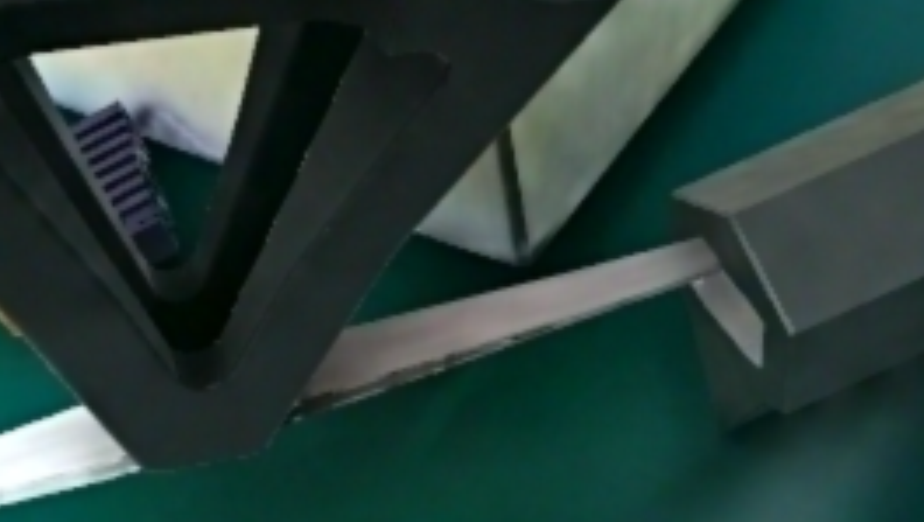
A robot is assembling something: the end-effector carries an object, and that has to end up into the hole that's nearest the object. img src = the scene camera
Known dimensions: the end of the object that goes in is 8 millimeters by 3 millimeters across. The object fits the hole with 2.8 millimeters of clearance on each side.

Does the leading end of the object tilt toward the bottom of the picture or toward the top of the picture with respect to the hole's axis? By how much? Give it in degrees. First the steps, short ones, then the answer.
Leading end at (710, 254)
50 mm back along its center line: (299, 379)
If it were straight, that would be at (317, 429)
The difference has a component of 53.1 px toward the top of the picture
At about 8.76 px/mm, that's 53.1 / 8.76 = 6.1 mm
Its tail end leans asin(6.1 / 50) = 7° that way, so its leading end points toward the bottom of the picture
=> Down, 7 degrees

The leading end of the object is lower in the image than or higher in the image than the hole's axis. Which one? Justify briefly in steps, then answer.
Leading end at (710, 254), hole at (725, 302)
Gap along the axis ≈ 0.3 mm
Pushed straight in, it lands at (713, 253)
Its miss has a component of 49.7 px toward the top of the picture
Scale that way ≈ 8.57 px/mm
Offset = 49.7 / 8.57 = 5.8 mm
=> Higher

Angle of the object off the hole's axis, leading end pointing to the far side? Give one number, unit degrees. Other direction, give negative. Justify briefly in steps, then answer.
If it were straight, the object would be seen about 69° from end-on
It's seen about 69° from end-on
Its tail end leans 69 - 69 = 0°
=> 0

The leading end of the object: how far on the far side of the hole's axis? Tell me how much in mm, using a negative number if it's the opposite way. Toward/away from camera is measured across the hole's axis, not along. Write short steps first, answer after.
Leading end at (710, 254), hole at (725, 302)
Gap along the axis ≈ 0.3 mm
Pushed straight in, it lands at (713, 253)
Its miss has a component of 10.2 px to the near side
Scale that way ≈ 3.15 px/mm
Offset = 10.2 / 3.15 = 3.2 mm
=> -3.2

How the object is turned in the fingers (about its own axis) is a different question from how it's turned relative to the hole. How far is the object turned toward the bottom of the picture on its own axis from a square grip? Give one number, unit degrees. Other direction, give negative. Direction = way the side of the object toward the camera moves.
3

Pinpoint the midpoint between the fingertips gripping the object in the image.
(192, 422)

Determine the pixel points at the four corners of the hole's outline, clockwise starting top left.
(694, 242), (758, 317), (755, 363), (694, 289)

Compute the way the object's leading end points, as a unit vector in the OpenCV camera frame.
[0.96, -0.29, 0.05]
